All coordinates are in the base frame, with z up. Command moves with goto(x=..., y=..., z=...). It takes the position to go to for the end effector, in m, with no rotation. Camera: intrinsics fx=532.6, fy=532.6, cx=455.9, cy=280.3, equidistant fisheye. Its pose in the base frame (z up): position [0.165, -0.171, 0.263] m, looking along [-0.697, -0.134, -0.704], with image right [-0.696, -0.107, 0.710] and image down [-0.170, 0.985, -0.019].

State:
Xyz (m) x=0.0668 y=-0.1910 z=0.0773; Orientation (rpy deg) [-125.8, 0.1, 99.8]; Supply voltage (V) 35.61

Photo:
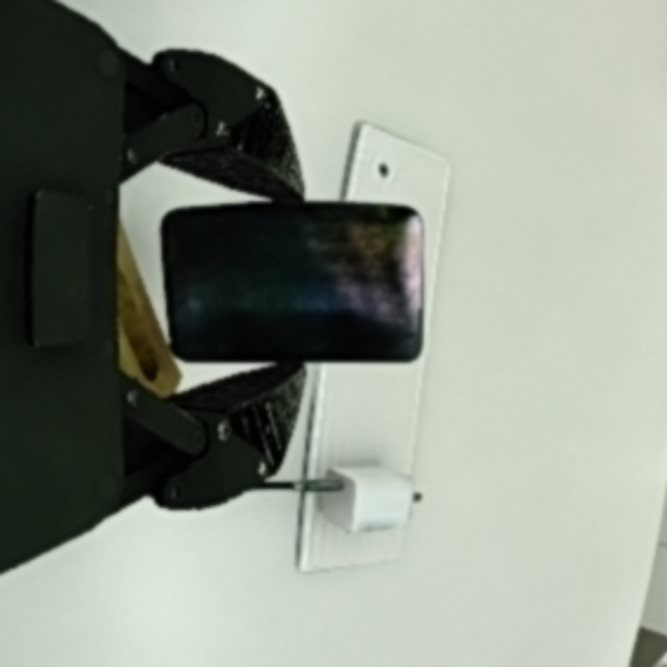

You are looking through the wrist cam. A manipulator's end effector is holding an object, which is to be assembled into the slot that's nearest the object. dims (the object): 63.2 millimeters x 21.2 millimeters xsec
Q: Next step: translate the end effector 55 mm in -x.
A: goto(x=0.0118, y=-0.1910, z=0.0773)
